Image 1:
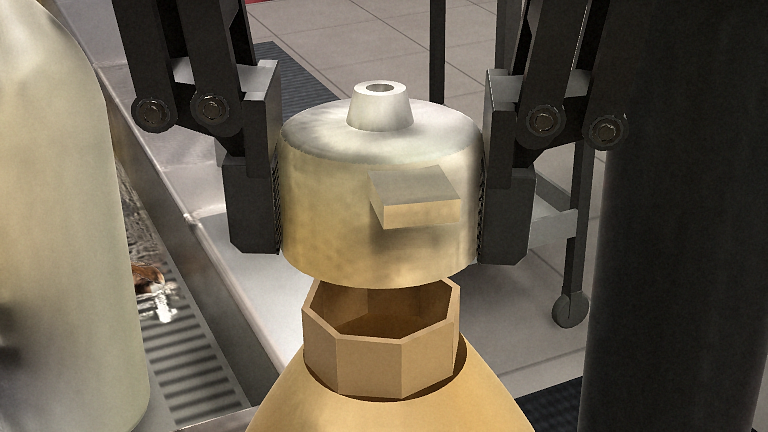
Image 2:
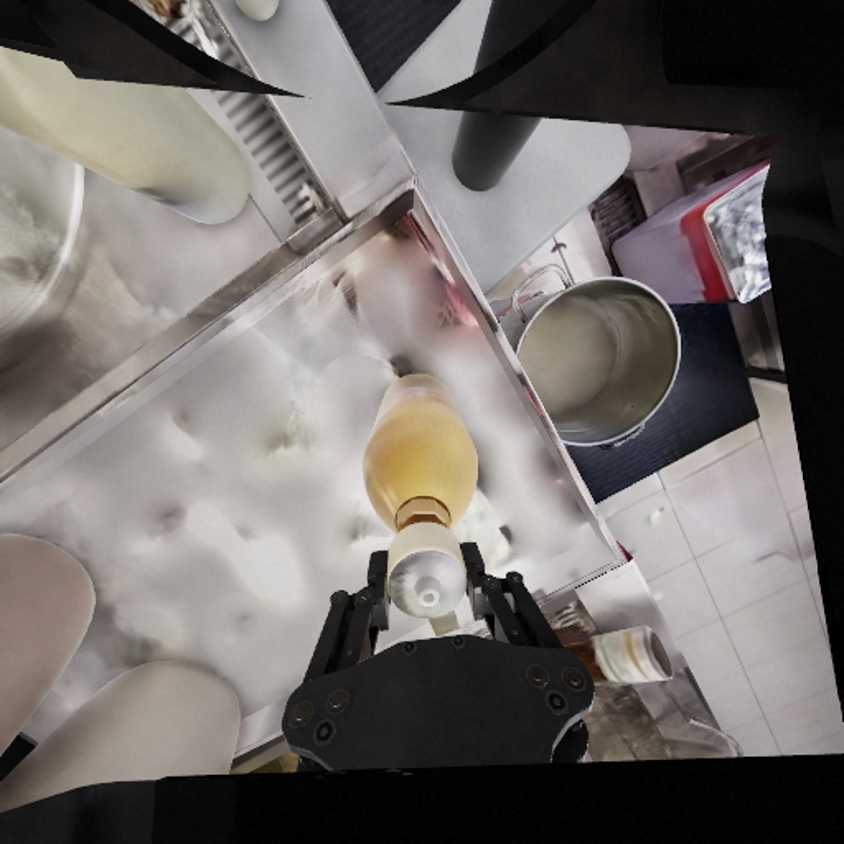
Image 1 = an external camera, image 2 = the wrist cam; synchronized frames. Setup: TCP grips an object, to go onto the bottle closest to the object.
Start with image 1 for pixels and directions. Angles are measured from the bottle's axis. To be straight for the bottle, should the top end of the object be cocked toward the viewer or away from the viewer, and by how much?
Toward the viewer, 5°
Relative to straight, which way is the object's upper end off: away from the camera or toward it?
Its upper end is off away from the camera.
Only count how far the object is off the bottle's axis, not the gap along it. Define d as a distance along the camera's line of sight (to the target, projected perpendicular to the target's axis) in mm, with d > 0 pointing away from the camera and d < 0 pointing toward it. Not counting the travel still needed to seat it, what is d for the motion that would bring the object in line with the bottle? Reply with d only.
2
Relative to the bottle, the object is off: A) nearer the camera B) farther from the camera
A
